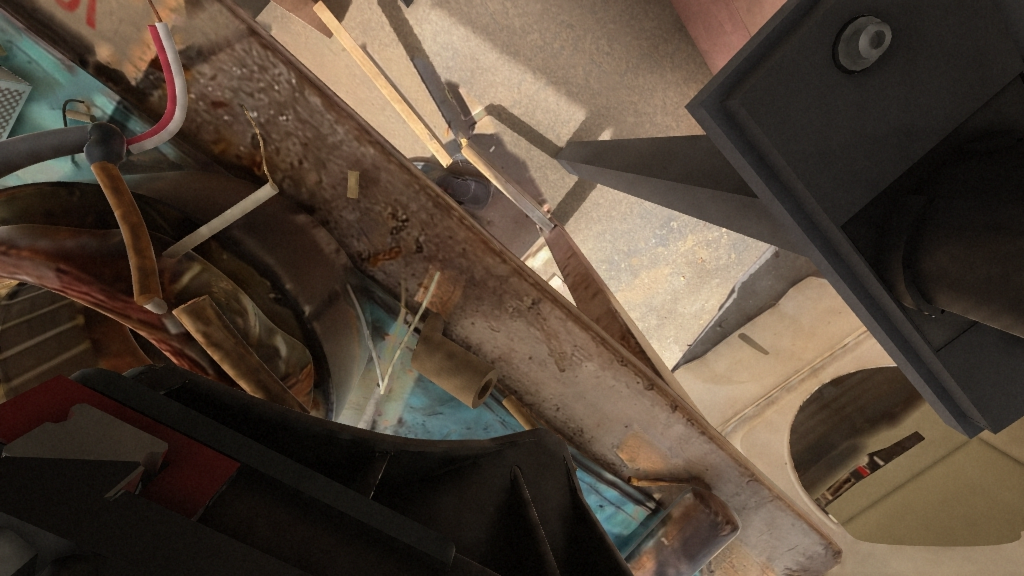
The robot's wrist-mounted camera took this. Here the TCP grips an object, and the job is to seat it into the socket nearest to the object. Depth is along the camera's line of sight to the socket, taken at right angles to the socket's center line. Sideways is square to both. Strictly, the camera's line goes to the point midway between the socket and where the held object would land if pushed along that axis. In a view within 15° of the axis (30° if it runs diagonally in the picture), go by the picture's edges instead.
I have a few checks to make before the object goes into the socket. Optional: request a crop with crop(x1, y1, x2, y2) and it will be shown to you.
crop(440, 340, 560, 460)
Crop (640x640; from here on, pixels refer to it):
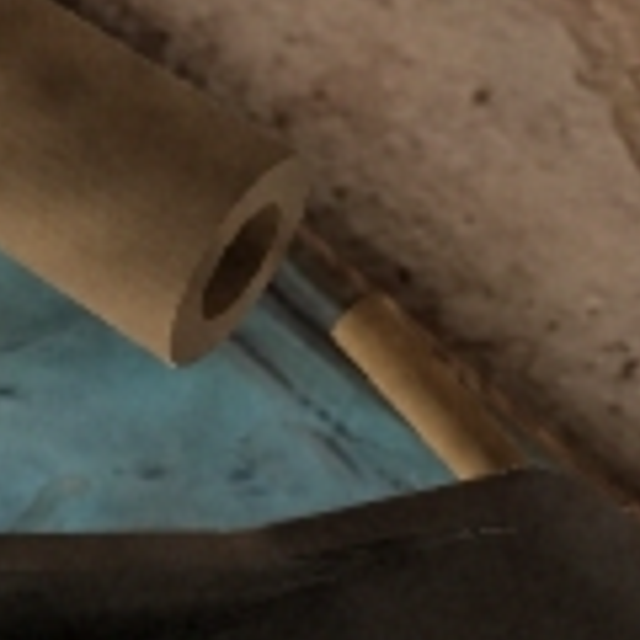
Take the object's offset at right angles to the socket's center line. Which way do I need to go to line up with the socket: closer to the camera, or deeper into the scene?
Closer to the camera.
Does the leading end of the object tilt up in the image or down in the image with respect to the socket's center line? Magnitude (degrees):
up, 15 degrees
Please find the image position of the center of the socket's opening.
x=241, y=261
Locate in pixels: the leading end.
x=355, y=315
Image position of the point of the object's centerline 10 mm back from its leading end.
x=447, y=417
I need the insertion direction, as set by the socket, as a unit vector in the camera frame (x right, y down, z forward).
[-0.83, -0.43, 0.36]
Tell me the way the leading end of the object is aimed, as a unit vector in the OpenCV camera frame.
[-0.66, -0.61, 0.43]
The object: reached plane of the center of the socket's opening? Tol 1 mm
no
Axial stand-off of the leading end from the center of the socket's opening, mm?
7 mm
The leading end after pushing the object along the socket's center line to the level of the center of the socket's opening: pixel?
x=278, y=265
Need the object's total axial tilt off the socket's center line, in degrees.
15 degrees
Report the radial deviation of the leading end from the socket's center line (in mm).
8 mm
